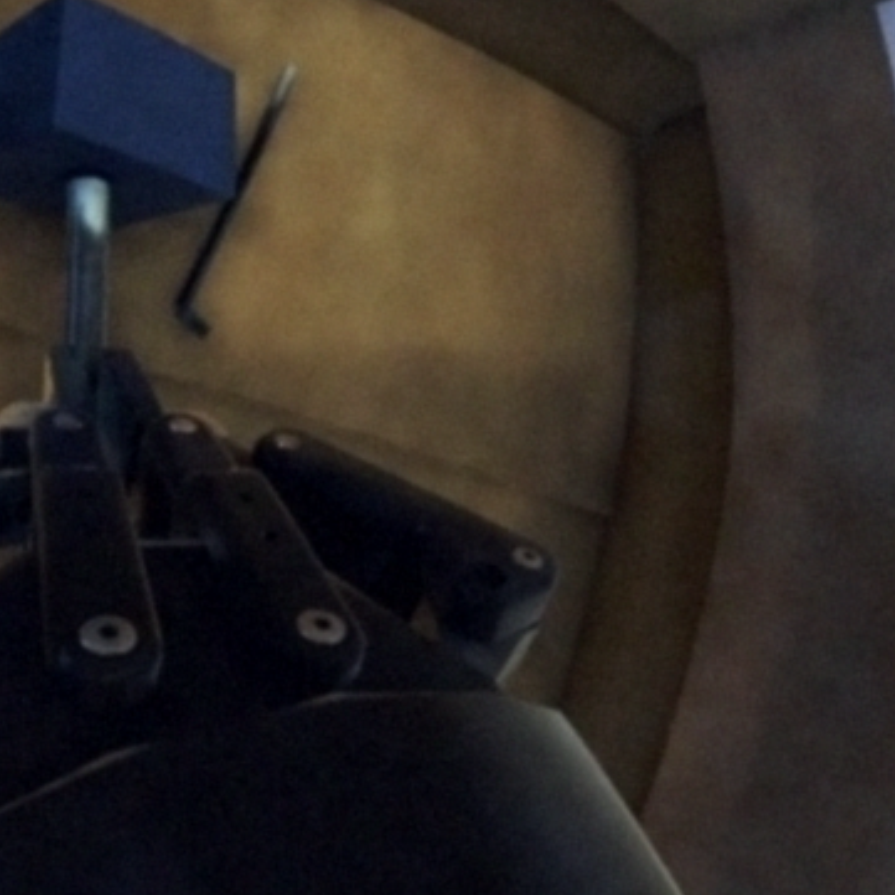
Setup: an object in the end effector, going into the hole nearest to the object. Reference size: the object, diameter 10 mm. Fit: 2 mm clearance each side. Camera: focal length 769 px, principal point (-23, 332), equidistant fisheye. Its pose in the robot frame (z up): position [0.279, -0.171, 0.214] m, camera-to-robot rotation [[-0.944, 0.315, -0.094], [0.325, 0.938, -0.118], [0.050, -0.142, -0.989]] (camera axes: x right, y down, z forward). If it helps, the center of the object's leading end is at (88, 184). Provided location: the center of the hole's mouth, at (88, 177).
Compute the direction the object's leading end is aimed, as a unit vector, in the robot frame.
[-0.38, -0.93, -0.01]
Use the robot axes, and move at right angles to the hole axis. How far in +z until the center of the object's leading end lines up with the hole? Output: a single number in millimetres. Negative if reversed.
-1.7
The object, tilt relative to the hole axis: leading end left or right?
Left
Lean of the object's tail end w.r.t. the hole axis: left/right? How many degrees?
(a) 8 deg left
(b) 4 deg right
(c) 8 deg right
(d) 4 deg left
b
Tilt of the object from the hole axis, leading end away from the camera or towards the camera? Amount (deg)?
0 deg
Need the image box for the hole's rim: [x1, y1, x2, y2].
[61, 167, 116, 187]
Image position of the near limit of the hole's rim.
(89, 167)
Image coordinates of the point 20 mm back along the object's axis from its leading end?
(86, 262)
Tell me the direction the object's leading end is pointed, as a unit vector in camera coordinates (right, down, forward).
[0.05, -0.99, 0.16]
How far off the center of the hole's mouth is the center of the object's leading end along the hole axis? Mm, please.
2.4 mm
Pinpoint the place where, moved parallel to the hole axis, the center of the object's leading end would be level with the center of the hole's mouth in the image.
(88, 175)
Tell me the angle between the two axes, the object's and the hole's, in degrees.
4
